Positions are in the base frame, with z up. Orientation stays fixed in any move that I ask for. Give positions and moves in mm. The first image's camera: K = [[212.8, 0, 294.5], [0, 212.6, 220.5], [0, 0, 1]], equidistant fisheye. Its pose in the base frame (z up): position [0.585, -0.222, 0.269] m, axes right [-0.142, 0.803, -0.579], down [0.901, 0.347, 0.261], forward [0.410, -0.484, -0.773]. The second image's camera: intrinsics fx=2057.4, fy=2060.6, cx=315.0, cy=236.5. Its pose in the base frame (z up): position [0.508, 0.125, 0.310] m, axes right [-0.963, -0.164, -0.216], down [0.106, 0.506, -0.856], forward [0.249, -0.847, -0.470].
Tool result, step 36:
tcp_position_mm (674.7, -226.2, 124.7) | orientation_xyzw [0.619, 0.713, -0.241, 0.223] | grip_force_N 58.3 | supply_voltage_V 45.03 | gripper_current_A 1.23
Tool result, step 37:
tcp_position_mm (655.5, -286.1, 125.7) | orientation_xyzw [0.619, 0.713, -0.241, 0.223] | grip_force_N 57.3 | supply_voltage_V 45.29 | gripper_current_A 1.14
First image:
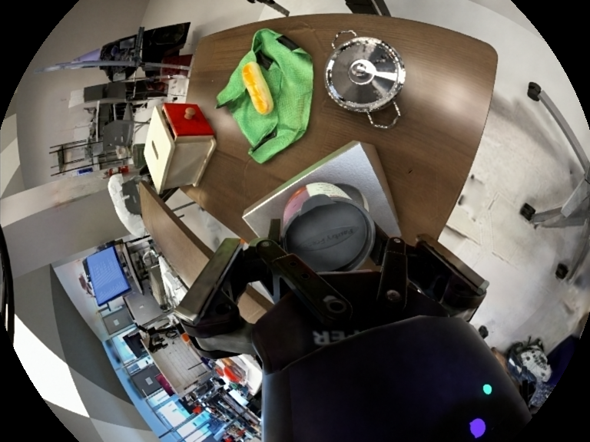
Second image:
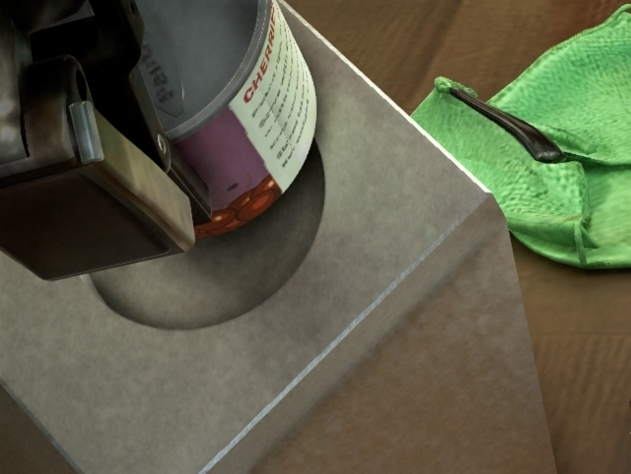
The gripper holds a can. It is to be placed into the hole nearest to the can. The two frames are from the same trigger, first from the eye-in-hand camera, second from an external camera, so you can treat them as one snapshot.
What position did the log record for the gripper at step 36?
(674.7, -226.2, 124.7)
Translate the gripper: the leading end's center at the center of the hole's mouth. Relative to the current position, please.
(1.3, 12.1, -14.0)
